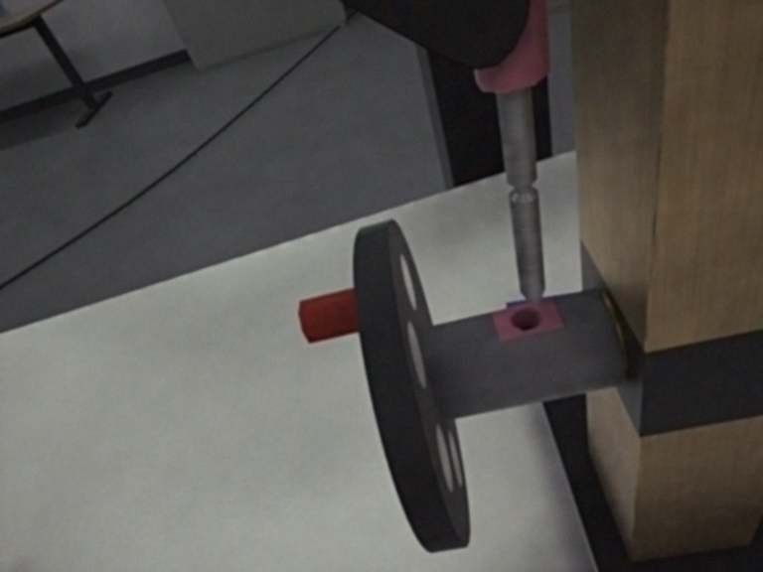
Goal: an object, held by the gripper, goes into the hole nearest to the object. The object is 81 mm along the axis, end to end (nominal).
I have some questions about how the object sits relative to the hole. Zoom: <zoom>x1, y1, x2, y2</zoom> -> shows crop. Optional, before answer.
<zoom>460, 200, 660, 400</zoom>
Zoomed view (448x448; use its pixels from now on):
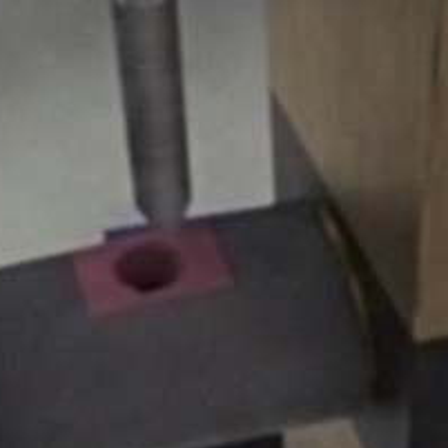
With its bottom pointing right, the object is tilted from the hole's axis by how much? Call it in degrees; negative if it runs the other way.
-1
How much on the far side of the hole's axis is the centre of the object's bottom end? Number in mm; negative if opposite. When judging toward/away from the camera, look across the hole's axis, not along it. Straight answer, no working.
-2.7
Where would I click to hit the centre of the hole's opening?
(148, 266)
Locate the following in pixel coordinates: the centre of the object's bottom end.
(165, 222)
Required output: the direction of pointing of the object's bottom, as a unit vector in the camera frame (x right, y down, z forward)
[0.25, 0.73, 0.64]
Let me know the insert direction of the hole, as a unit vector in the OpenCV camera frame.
[0.27, 0.73, 0.63]
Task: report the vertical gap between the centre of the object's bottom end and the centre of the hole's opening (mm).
9.4 mm
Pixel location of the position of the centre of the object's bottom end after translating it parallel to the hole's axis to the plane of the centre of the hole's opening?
(172, 280)
